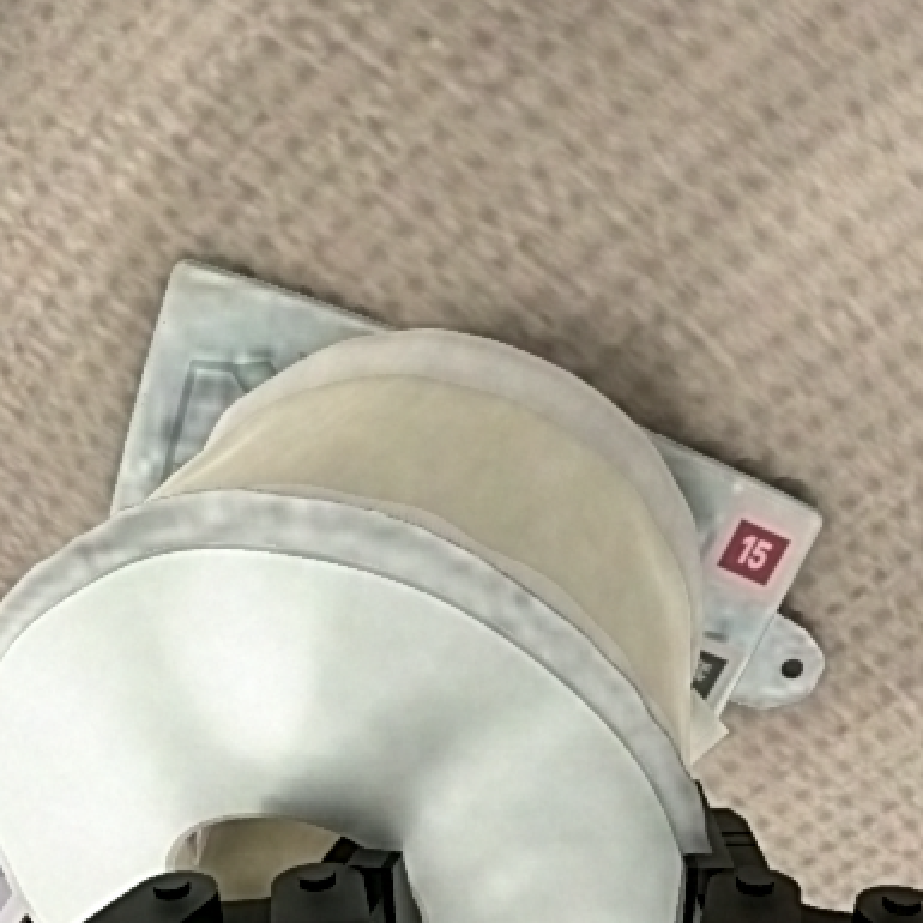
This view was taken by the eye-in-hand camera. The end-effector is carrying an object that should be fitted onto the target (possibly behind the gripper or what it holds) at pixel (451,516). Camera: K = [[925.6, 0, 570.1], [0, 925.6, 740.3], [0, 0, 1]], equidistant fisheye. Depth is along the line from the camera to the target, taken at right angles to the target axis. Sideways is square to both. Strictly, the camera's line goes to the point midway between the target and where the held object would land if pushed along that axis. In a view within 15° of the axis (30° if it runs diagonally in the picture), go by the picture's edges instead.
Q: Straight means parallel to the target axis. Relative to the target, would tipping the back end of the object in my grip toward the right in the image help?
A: Yes
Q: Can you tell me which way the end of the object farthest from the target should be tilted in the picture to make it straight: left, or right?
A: Right
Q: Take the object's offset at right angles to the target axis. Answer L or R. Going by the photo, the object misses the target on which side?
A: L
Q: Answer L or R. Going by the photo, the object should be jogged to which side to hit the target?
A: R
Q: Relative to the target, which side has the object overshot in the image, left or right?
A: Left
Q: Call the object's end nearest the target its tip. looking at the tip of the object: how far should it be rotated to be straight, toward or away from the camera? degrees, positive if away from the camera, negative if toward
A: +8°
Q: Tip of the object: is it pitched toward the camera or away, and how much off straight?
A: Toward, 8°
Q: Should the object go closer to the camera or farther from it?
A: Closer
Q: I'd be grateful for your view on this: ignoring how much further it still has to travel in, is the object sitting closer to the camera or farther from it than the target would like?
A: farther
